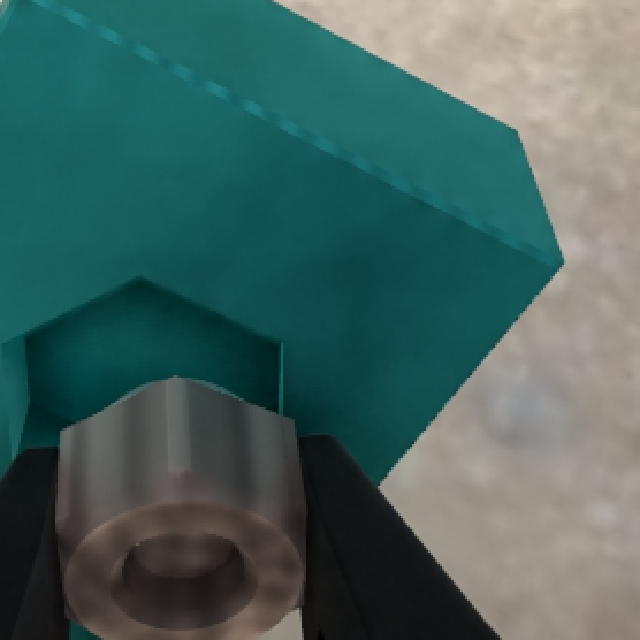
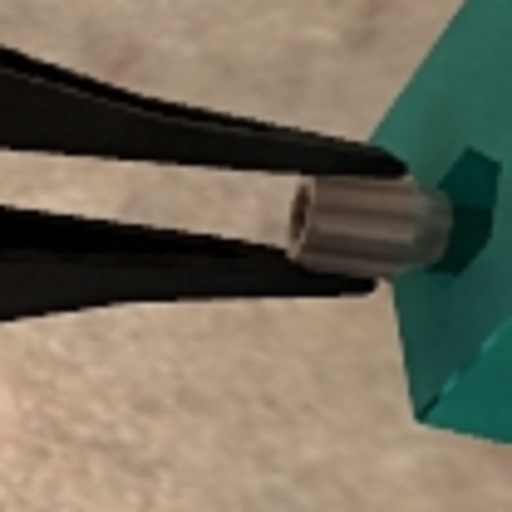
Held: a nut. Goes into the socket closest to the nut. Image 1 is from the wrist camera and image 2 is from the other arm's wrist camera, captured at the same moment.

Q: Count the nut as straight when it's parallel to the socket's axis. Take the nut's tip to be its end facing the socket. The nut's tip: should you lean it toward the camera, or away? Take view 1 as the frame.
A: away

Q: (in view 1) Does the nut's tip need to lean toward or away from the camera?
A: It needs to lean away from the camera.

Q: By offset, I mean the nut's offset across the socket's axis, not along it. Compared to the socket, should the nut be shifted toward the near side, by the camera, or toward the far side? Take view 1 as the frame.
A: Toward the near side, 2 mm.

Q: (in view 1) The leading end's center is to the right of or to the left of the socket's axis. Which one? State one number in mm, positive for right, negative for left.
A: 3

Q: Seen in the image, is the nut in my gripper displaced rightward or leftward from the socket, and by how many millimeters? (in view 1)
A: Rightward, 3 mm

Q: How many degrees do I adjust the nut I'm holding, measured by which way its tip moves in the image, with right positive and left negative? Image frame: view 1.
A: 6°

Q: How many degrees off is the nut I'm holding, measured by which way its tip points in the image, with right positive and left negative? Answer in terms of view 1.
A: -6°

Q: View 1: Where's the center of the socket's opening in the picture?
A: [143, 409]

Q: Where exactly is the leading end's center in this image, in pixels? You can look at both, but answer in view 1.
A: [177, 433]

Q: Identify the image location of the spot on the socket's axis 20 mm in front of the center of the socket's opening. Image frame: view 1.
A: [121, 591]

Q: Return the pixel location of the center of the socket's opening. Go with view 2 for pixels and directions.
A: [456, 218]

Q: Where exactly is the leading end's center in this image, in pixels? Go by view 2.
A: [438, 229]

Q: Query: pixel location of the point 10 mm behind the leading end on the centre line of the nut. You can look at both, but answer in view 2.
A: [347, 219]

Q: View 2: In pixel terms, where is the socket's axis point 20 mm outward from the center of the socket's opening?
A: [281, 191]

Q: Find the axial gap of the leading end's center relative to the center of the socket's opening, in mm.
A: 1

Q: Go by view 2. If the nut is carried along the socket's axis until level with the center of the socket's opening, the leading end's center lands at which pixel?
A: [445, 230]

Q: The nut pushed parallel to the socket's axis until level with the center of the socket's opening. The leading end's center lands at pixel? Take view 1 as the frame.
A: [177, 427]
